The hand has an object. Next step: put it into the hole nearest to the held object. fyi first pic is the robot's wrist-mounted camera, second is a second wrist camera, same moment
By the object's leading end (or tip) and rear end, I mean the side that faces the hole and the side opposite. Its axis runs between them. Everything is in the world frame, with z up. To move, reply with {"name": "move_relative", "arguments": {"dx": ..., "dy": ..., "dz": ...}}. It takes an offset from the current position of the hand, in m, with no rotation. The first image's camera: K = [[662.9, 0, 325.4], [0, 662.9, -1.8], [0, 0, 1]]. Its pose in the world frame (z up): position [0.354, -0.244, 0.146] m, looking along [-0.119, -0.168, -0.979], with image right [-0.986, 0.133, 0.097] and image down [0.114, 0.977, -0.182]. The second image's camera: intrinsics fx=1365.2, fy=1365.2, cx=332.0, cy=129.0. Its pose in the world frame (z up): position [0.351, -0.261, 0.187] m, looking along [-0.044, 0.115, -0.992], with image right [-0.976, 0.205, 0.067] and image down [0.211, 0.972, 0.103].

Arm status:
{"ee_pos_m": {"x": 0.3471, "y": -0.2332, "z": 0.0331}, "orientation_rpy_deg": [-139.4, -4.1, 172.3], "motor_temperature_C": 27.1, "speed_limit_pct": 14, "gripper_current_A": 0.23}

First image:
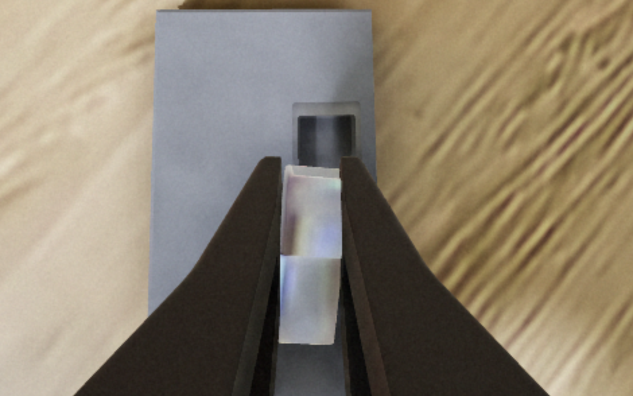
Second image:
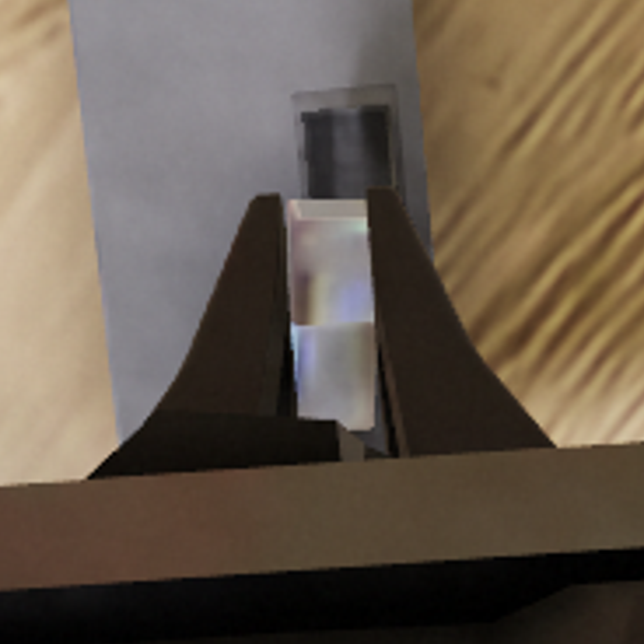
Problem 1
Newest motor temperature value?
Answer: 27.1 C
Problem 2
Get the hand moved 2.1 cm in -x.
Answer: {"name": "move_relative", "arguments": {"dx": -0.0210, "dy": 0.0000, "dz": 0.0000}}
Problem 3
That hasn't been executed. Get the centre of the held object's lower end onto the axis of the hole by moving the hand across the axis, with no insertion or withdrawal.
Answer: {"name": "move_relative", "arguments": {"dx": -0.0062, "dy": -0.0069, "dz": 0.0000}}
